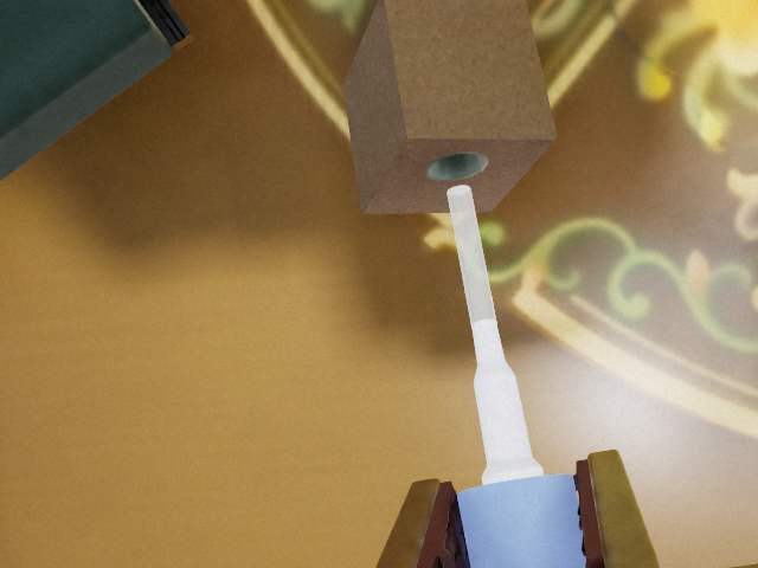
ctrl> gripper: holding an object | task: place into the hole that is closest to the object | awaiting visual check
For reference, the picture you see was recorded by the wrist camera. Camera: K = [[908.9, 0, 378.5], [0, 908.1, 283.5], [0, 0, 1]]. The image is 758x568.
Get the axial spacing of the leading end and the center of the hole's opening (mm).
2.9
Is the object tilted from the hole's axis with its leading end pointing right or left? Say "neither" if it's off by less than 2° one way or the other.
neither
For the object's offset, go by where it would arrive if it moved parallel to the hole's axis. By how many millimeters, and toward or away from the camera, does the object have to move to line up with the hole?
4.7 mm toward the camera.
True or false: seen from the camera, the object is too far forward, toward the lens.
False
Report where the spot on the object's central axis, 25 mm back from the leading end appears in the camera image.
[481, 311]
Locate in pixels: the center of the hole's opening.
[456, 166]
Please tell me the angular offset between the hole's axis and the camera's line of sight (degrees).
64.8
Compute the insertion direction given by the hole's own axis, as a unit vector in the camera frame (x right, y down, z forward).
[-0.14, -0.94, 0.32]
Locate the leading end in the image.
[458, 190]
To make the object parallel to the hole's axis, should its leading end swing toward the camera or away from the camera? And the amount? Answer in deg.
0.5° away
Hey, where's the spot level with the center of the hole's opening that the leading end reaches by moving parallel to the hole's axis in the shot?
[456, 177]
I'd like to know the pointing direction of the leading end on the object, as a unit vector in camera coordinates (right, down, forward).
[-0.14, -0.94, 0.31]
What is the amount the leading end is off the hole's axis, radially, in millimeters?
4.7
